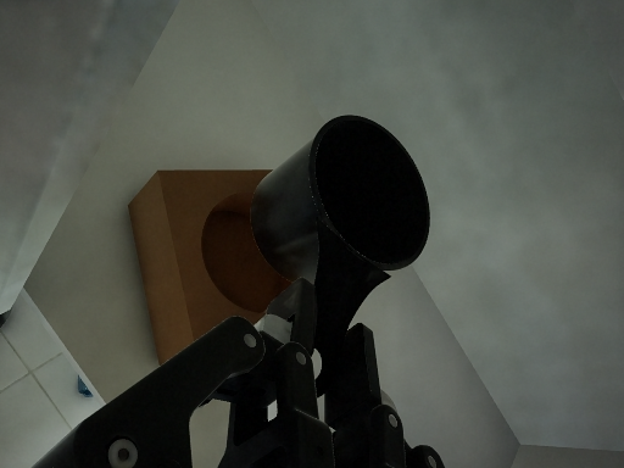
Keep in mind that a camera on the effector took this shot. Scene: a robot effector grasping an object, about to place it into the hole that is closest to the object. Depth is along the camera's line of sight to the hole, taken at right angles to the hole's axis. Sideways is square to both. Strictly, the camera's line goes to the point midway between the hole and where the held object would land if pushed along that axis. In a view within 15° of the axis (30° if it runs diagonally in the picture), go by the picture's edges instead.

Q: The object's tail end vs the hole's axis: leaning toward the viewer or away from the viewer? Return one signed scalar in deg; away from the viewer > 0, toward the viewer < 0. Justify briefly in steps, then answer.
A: If it were straight, the object would be seen about 41° from end-on
It's seen about 40° from end-on
Its tail end leans 41 - 40 = 1° toward the viewer, so its leading end points away from the viewer
So: -1
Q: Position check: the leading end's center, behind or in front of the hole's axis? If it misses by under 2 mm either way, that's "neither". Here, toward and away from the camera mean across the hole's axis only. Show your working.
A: Leading end at (302, 227), hole at (260, 250)
Gap along the axis ≈ 25.4 mm
Pushed straight in, it lands at (278, 239)
Its miss has a component of 21.2 px away from the viewer
Scale that way ≈ 1.35 px/mm
Offset = 21.2 / 1.35 = 15.7 mm
So: Behind
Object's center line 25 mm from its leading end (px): (329, 213)
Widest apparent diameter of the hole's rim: 125 px
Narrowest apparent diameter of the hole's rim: 104 px
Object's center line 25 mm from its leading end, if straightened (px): (329, 213)
